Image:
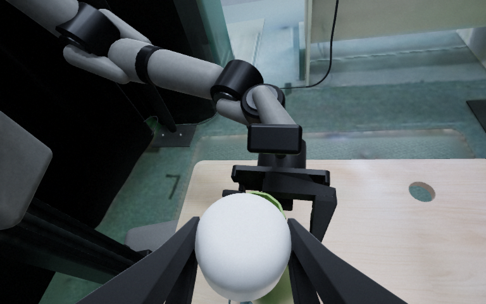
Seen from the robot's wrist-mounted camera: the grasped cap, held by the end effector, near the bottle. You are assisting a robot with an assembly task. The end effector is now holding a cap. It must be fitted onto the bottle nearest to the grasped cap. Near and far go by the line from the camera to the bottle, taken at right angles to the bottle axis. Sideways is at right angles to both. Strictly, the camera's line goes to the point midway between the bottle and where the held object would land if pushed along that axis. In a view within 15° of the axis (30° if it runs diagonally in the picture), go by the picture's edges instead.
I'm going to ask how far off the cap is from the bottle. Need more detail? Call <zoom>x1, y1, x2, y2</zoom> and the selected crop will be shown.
<zoom>160, 124, 340, 304</zoom>
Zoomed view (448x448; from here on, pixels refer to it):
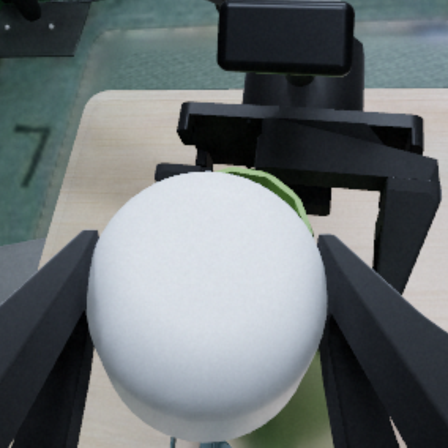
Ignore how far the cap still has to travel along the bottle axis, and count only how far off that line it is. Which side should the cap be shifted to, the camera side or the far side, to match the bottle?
The far side, 17 mm.
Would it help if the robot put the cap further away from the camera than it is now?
Yes
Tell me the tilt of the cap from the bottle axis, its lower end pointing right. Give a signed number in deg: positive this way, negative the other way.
-11.6
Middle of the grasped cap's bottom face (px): [205, 319]
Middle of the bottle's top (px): [232, 237]
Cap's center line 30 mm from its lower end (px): [209, 261]
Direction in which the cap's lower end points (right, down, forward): [-0.02, 0.64, 0.77]
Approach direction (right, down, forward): [0.18, 0.60, 0.78]
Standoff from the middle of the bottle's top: 0.9 cm
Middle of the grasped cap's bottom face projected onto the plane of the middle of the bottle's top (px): [212, 330]
